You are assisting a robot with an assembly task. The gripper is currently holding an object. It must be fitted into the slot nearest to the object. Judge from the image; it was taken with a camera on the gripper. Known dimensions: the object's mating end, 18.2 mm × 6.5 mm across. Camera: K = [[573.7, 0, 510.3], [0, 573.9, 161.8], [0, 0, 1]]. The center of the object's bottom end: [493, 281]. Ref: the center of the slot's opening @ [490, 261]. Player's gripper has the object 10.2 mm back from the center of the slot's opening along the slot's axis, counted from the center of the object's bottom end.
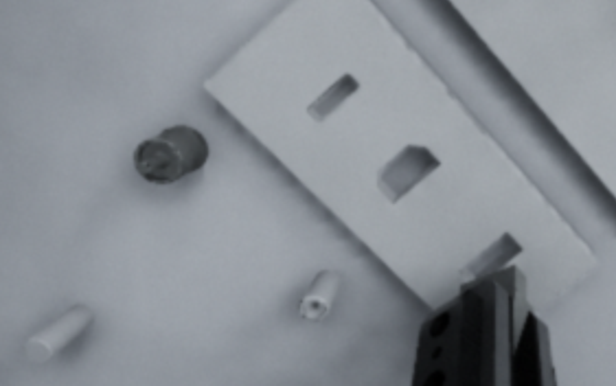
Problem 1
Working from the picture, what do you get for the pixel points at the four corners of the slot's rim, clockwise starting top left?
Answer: [457, 272], [506, 232], [523, 249], [474, 289]

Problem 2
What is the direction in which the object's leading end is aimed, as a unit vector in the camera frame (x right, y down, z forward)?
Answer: [0.02, -0.59, 0.81]

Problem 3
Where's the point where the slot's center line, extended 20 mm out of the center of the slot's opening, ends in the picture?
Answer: [492, 293]

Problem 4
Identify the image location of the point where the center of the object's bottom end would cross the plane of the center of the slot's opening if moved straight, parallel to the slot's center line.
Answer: [492, 265]

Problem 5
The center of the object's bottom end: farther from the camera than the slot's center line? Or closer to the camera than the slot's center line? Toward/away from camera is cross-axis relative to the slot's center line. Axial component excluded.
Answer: Farther

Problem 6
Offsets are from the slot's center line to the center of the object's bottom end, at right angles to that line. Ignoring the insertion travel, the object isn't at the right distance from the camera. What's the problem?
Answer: It's too far from the camera.

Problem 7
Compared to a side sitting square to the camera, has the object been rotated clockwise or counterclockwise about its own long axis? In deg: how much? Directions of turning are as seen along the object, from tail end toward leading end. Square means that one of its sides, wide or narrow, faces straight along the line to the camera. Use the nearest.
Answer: Counterclockwise, 33°

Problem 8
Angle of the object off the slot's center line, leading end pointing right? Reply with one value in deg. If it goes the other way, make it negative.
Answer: 6

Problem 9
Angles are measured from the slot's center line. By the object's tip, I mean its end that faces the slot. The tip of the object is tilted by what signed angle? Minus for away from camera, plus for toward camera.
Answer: +20°

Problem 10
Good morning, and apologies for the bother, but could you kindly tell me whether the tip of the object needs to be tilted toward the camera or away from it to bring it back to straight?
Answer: Away

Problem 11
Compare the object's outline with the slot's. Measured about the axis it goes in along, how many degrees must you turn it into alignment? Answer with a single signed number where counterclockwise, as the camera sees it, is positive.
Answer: +10 degrees

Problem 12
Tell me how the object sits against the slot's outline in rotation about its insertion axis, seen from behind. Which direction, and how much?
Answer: Clockwise, 10 degrees

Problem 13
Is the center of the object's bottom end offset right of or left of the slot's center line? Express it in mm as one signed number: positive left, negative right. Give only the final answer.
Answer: -0.4

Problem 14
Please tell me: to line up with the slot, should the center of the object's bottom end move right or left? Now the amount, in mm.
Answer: Left, 0.4 mm

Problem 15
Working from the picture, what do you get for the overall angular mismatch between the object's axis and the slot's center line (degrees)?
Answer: 21°
